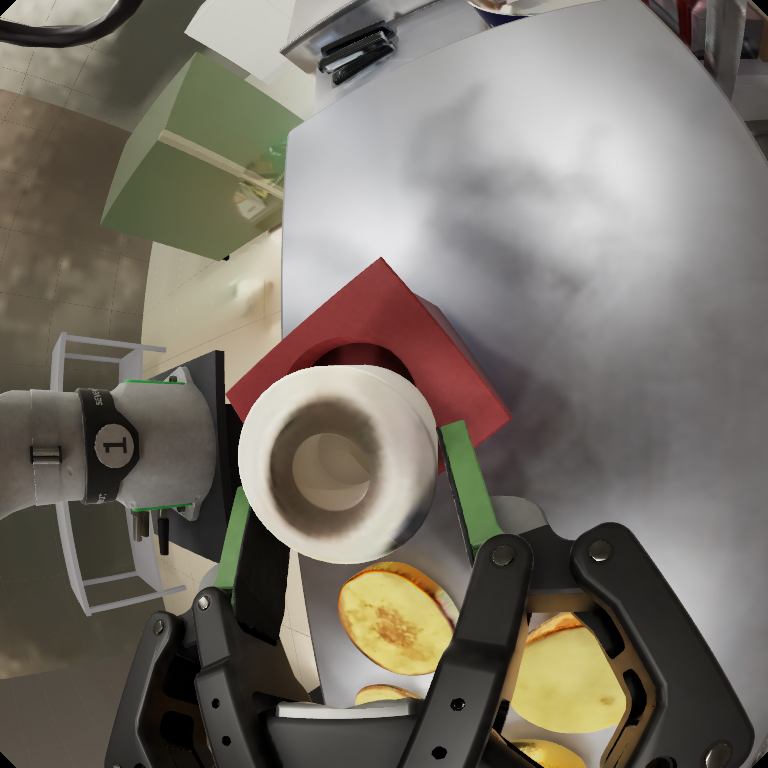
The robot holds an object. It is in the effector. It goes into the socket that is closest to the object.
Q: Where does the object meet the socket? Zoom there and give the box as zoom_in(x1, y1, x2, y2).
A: zoom_in(150, 250, 530, 630)
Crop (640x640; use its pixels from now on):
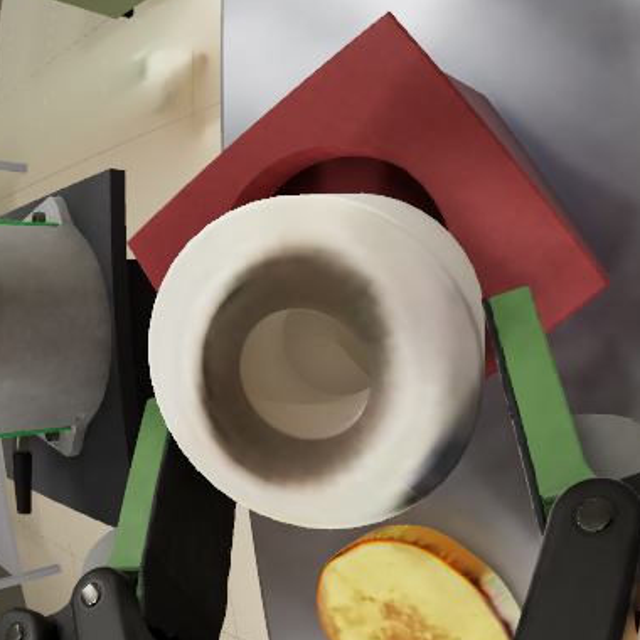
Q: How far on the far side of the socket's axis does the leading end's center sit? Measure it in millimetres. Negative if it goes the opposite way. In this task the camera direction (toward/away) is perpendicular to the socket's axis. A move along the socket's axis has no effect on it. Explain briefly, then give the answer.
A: Leading end at x=359, y=318, socket at x=329, y=271
Gap along the axis ≈ 4.0 mm
Pushed straight in, it lands at x=363, y=315
Its miss has a component of 18.6 px to the near side
Scale that way ≈ 4.01 px/mm
Offset = 18.6 / 4.01 = 4.6 mm
Final answer: -4.6
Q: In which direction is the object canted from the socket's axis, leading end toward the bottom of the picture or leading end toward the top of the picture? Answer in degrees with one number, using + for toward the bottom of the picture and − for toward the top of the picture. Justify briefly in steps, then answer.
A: Leading end at x=359, y=318
30 mm back along its center line: x=327, y=350
If it were straight, that would be at x=320, y=338
The difference has a component of 13.8 px toward the bottom of the picture
At about 5.37 px/mm, that's 13.8 / 5.37 = 2.6 mm
Its back end leans asin(2.6 / 30) = 5° that way, so its leading end points toward the top of the picture
Final answer: -5
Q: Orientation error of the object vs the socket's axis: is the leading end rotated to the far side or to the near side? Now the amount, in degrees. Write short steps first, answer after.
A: If it were straight, the object would be seen about 16° from end-on
It's seen about 16° from end-on
Its back end leans 16 - 16 = 0°
Final answer: 0°
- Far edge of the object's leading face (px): x=251, y=352
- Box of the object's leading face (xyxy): [243, 193, 484, 432]
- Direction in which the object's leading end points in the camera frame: [0.14, -0.06, 0.99]
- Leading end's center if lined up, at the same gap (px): x=324, y=272
